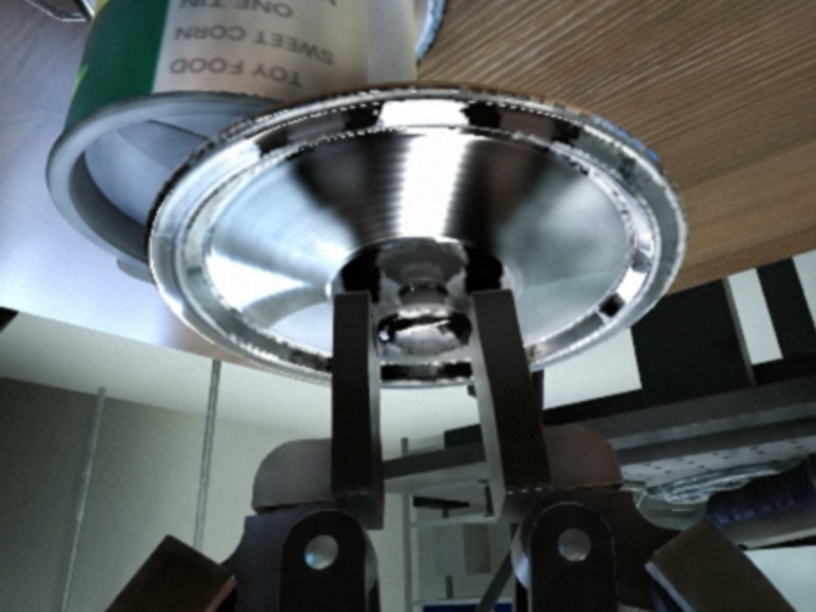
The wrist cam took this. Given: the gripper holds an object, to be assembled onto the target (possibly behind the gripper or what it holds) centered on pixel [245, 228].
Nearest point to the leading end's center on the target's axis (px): (242, 265)
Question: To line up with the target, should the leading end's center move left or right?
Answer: Left
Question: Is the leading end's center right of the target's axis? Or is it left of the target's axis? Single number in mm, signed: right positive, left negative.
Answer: 33.8
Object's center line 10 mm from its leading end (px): (424, 320)
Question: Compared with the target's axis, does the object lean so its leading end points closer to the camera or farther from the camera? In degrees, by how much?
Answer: 6° farther
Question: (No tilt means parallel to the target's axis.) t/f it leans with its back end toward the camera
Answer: true
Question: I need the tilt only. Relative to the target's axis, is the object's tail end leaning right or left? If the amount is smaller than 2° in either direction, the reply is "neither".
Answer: neither
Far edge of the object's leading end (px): (400, 364)
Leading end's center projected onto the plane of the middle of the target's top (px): (421, 240)
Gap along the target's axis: 7.9 mm
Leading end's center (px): (422, 275)
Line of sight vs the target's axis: 60°
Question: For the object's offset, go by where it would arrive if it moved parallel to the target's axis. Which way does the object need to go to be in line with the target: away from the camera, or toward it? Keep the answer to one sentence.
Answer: It needs to go toward the camera.
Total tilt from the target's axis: 6°
